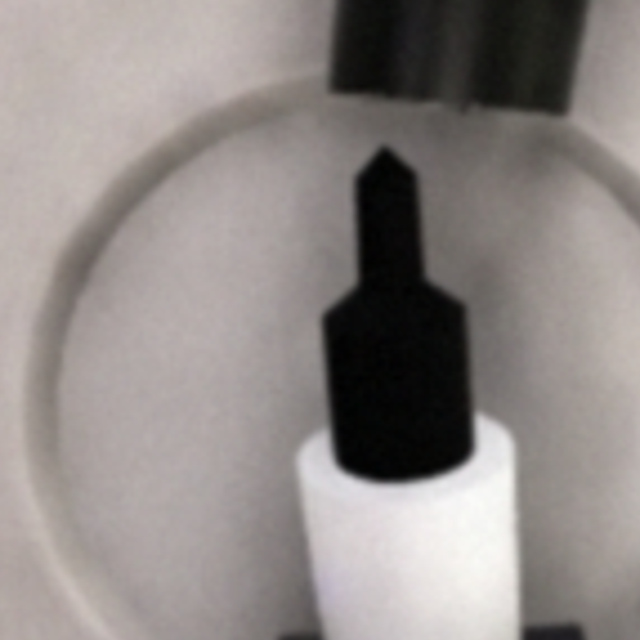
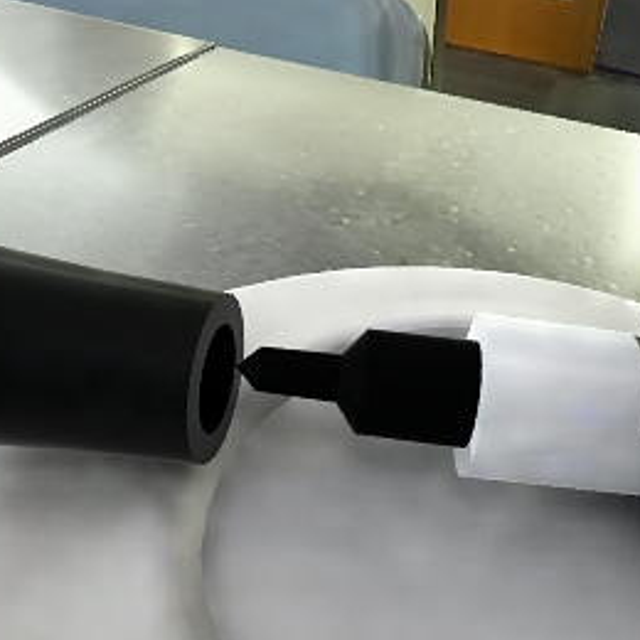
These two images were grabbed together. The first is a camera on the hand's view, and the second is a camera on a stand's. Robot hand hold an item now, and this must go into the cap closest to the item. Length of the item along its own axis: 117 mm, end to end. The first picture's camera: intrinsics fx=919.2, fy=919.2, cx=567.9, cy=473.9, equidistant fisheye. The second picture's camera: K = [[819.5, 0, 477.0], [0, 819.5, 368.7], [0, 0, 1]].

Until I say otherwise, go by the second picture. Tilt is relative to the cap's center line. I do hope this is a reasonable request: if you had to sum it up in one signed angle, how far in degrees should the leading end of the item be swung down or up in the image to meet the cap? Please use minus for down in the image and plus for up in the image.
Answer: +1.7°
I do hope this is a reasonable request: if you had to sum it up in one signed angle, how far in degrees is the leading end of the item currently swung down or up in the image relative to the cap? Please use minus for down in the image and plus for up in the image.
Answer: -1.7°
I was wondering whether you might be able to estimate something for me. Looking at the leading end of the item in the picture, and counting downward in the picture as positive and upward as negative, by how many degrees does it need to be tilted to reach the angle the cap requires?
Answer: -1.7°
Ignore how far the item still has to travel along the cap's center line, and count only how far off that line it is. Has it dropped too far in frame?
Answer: No
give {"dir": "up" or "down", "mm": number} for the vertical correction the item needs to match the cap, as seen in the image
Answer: {"dir": "down", "mm": 1.4}
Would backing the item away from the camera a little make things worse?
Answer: No
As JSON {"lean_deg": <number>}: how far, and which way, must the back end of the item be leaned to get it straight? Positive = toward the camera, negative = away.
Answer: {"lean_deg": 9.5}
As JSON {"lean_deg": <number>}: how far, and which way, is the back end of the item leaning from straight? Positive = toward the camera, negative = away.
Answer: {"lean_deg": -9.5}
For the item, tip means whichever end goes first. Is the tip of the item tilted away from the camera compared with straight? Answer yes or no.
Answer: no
